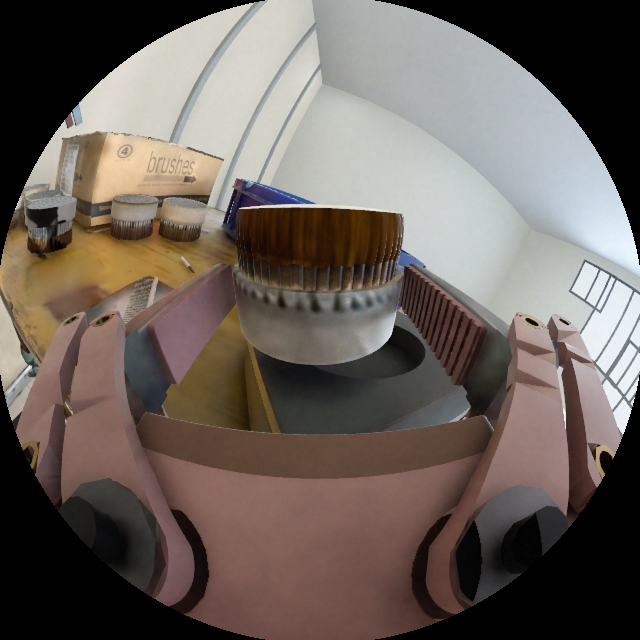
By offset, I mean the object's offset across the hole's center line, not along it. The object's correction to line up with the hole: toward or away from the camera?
Away
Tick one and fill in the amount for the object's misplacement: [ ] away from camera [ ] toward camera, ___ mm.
Toward camera, 14.9 mm
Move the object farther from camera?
Yes
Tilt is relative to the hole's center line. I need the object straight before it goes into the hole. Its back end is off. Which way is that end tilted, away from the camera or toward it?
Toward the camera.
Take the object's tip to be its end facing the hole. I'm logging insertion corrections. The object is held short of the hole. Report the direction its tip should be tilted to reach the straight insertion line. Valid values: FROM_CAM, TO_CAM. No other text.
TO_CAM
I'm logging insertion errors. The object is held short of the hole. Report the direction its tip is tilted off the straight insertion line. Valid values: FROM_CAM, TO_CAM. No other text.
FROM_CAM
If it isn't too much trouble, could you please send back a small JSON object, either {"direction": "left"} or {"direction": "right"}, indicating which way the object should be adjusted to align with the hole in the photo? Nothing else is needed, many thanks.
{"direction": "right"}
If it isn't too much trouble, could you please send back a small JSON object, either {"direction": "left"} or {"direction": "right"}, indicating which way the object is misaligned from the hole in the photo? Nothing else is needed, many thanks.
{"direction": "left"}
